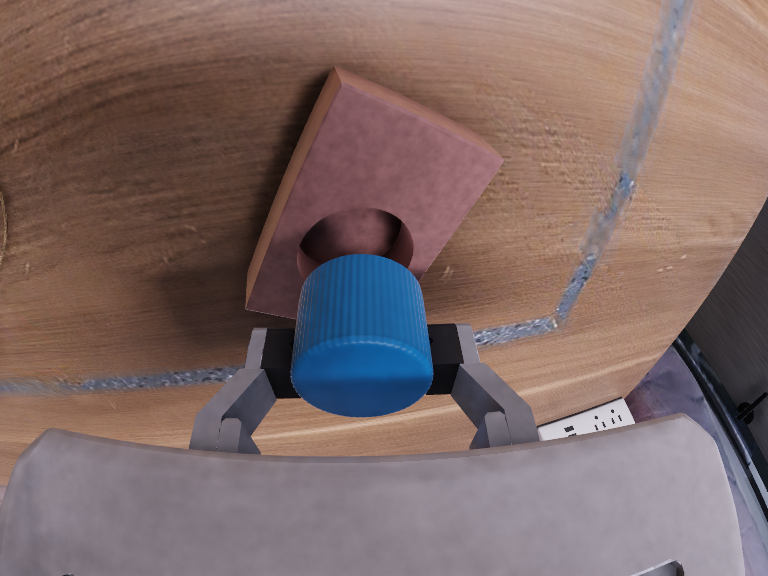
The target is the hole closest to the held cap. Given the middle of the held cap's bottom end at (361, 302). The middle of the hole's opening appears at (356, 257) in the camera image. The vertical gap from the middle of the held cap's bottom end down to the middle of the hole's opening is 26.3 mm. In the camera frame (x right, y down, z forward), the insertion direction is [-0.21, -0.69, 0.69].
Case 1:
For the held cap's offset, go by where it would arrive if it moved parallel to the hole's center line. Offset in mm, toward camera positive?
3 mm

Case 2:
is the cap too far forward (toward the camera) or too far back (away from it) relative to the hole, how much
too far forward, 3 mm

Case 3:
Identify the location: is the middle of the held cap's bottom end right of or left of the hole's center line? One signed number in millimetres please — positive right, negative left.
-2

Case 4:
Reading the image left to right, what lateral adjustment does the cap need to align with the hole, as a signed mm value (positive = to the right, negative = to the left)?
+2 mm

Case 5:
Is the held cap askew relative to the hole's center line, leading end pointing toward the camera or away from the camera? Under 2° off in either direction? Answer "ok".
Away

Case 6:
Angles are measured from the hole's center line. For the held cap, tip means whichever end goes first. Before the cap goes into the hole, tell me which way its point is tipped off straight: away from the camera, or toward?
Away

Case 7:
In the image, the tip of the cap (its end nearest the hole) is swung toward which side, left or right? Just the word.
right

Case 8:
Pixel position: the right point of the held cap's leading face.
(422, 294)

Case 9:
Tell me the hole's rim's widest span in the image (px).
118 px

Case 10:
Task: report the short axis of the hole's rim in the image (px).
90 px

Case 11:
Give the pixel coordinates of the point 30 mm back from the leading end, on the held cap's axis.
(361, 375)

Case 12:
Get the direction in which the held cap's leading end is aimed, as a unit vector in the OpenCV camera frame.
[-0.05, -0.68, 0.73]

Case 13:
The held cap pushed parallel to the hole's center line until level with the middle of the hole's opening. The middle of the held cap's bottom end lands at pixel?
(350, 253)

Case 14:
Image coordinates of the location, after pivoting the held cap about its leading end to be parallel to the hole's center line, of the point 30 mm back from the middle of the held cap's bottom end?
(378, 376)
